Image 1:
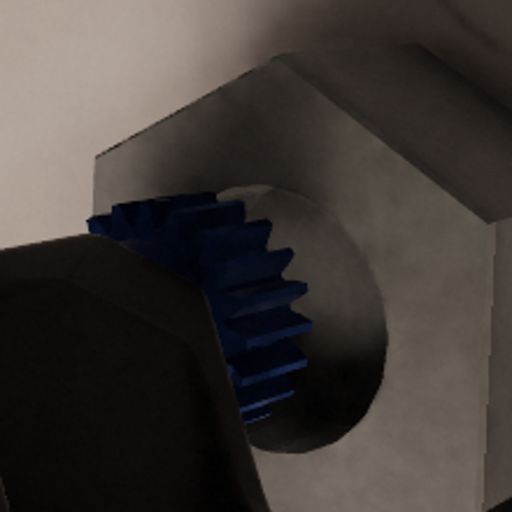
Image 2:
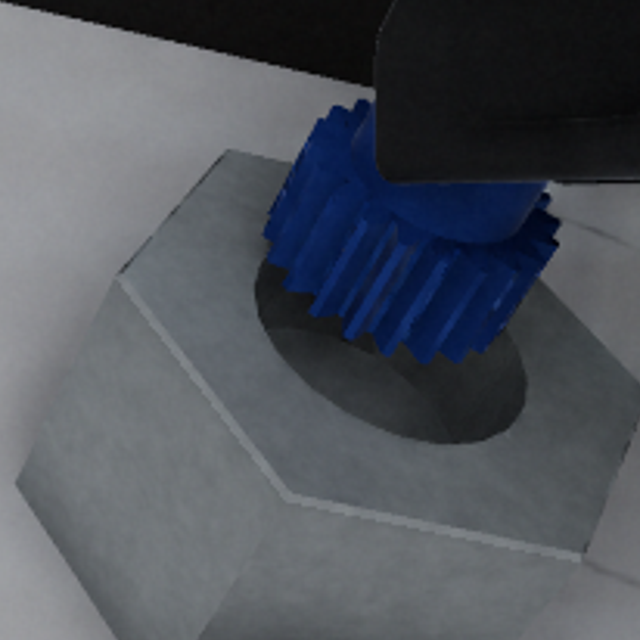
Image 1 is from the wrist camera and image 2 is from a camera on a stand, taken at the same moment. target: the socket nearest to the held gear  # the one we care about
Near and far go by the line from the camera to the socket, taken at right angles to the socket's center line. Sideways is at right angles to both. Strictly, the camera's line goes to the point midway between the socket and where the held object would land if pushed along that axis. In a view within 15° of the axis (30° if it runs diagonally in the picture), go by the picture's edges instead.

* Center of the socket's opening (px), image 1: (266, 318)
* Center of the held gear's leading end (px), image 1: (211, 307)
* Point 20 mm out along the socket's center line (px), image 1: (142, 355)
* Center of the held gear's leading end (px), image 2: (382, 272)
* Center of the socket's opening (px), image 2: (390, 333)
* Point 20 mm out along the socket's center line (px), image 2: (498, 164)
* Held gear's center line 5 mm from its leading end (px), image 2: (406, 230)
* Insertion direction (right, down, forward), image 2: [-0.25, 0.71, 0.65]
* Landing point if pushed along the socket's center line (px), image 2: (360, 307)
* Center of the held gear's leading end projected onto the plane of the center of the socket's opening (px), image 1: (236, 300)
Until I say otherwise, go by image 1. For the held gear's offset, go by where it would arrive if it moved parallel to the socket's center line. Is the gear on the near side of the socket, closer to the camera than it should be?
No
